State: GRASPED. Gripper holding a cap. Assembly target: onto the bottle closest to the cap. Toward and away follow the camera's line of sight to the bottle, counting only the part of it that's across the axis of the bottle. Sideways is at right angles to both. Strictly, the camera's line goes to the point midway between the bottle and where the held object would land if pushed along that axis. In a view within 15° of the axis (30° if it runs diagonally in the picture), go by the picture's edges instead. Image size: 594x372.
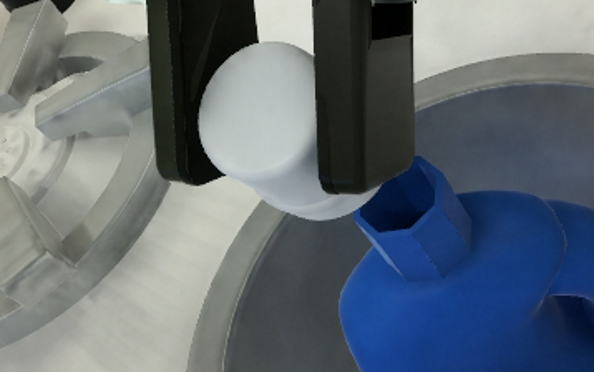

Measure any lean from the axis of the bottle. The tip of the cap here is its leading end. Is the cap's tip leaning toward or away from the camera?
It's leaning away from the camera.
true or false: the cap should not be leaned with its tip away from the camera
true
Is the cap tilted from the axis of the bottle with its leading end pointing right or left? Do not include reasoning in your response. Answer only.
right
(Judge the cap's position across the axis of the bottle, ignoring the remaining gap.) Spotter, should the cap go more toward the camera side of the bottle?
No
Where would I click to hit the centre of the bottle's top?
(397, 196)
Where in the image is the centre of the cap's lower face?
(327, 146)
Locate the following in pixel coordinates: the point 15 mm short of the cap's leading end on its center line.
(284, 122)
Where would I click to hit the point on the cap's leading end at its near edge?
(370, 200)
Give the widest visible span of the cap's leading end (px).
151
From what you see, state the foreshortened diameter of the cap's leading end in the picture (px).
130
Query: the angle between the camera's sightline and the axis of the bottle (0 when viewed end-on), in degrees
41
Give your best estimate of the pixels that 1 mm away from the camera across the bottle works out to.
3.8
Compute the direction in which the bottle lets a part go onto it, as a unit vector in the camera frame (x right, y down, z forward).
[0.35, 0.59, 0.72]
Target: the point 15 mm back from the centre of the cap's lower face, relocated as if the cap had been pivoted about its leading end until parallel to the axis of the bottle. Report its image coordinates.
(286, 90)
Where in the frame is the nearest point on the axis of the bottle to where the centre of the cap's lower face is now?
(335, 103)
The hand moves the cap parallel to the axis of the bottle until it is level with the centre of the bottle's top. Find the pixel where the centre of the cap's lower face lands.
(392, 236)
